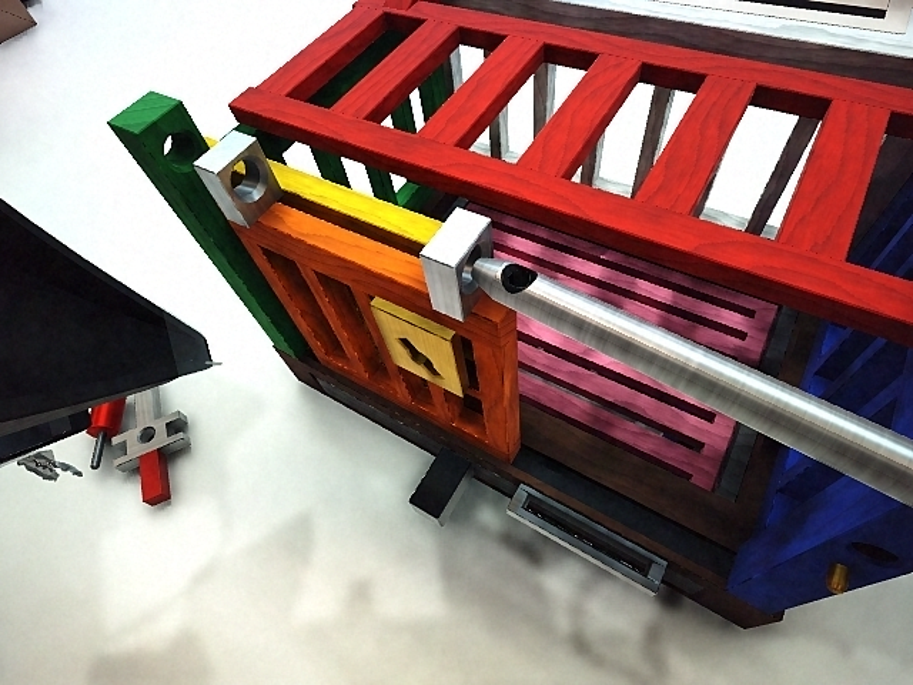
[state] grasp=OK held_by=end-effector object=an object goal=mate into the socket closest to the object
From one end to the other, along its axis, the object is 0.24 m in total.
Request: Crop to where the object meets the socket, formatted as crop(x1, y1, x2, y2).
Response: crop(420, 210, 600, 390)
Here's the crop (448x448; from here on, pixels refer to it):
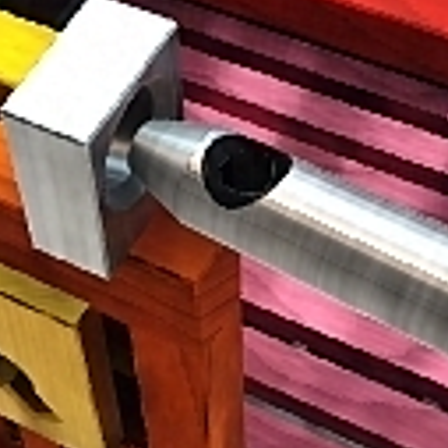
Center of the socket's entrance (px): (140, 143)
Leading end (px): (142, 145)
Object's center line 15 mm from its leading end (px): (306, 223)
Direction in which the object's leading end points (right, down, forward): [-0.78, -0.44, 0.45]
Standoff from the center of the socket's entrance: 1 mm
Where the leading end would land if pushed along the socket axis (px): (128, 140)
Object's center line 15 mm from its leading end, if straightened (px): (317, 213)
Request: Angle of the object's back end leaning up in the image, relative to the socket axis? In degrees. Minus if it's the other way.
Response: -4
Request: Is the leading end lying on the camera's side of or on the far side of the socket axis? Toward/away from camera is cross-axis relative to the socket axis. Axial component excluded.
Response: Camera's side
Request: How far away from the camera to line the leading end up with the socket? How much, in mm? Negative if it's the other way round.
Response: +2
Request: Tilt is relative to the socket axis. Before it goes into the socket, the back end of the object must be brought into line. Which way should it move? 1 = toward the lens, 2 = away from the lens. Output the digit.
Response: 2
